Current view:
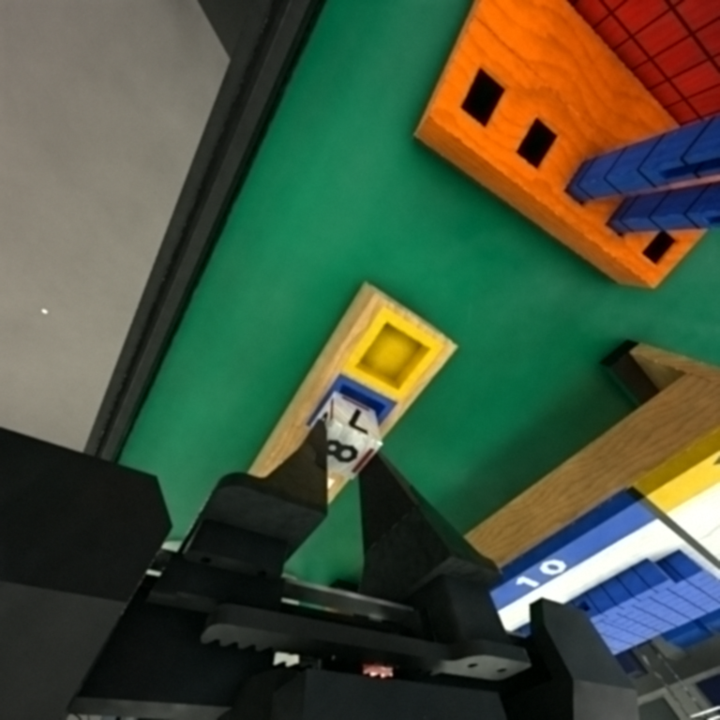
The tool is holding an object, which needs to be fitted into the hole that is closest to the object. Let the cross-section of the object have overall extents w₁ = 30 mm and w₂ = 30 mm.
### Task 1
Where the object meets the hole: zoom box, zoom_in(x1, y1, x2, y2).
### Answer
zoom_in(290, 340, 420, 470)
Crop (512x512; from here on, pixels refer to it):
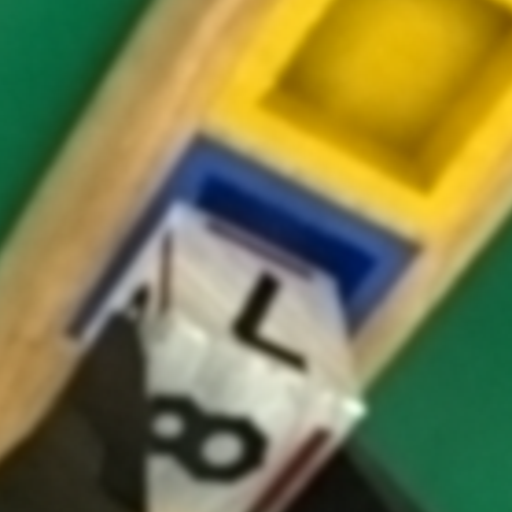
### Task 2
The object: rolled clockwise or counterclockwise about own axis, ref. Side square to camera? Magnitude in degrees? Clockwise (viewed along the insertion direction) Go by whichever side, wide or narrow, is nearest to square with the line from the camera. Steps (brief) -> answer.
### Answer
Across its leading end, its midline runs from [129, 269] to [284, 343]
Square to the camera, that would run from [117, 311] to [299, 303]
So it's rolled about 33° clockwise
Answer: Clockwise, 33°
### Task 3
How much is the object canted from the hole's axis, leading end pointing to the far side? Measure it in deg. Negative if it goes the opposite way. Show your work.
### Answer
If it were straight, the object would be seen about 38° from end-on
It's seen about 37° from end-on
Its rear end leans 38 - 37 = 1° to the near side, so its leading end points to the far side
Answer: 1
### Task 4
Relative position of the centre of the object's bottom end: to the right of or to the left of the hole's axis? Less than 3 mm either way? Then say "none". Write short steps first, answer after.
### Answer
Leading end at [209, 307], hole at [243, 290]
Gap along the axis ≈ 1.0 mm
Pushed straight in, it lands at [209, 303]
Its miss has a component of 35.3 px left
Scale that way ≈ 6.06 px/mm
Offset = 35.3 / 6.06 = 5.8 mm
Answer: Left
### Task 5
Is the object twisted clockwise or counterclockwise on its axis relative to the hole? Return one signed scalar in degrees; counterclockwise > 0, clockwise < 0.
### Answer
-1
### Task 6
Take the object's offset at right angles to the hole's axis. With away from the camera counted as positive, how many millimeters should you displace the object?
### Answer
-2.0 mm
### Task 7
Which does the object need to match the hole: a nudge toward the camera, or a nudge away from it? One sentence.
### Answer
It needs a nudge toward the camera.
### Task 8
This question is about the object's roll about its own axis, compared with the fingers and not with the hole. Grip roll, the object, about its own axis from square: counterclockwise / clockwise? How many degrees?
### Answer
0°
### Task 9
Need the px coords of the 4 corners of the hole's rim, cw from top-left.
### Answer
[209, 174], [378, 258], [273, 393], [109, 323]
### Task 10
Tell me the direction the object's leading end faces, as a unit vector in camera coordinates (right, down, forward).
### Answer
[-0.08, -0.40, 0.91]
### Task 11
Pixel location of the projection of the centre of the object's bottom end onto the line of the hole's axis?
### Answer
[243, 294]
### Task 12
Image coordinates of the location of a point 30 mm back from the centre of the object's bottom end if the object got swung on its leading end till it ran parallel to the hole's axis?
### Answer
[215, 448]
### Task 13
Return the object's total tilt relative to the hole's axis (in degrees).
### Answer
1°
